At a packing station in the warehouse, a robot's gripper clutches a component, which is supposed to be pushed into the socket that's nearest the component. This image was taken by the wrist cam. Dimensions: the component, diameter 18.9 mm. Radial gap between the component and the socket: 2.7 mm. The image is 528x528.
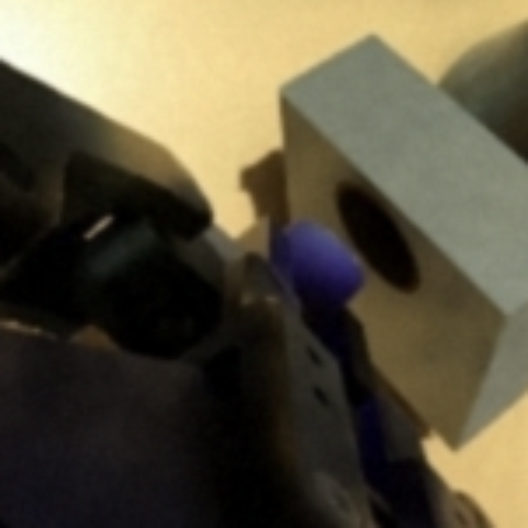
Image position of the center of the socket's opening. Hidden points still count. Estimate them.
(375, 238)

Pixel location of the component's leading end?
(328, 254)

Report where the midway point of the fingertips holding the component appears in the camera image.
(272, 301)

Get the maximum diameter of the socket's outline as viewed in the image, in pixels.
116 px

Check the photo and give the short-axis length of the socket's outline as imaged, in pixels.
43 px

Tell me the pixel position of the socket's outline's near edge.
(394, 225)

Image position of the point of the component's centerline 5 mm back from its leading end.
(311, 271)

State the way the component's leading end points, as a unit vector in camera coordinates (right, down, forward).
[0.65, -0.66, 0.38]

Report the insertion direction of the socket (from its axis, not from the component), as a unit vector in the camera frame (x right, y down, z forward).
[0.79, -0.53, 0.30]

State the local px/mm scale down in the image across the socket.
4.8

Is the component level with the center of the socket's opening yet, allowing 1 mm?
No

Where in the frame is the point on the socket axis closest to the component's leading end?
(328, 270)

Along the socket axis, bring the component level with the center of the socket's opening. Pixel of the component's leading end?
(377, 220)

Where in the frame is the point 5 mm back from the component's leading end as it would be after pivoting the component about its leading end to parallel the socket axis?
(308, 267)

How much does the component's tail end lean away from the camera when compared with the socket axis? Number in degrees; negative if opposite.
-4

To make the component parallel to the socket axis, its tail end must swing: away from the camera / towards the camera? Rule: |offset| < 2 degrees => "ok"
Away

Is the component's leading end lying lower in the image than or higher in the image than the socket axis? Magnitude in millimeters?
Higher, 2.8 mm

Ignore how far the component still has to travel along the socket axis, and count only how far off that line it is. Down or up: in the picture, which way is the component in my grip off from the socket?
up

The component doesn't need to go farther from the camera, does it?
Yes, it does.

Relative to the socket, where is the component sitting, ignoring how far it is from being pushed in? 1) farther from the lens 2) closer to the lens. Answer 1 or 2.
2

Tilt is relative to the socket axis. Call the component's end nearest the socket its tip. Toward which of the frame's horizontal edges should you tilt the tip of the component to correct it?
Toward the bottom edge

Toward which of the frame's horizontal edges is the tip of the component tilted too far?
Toward the top edge
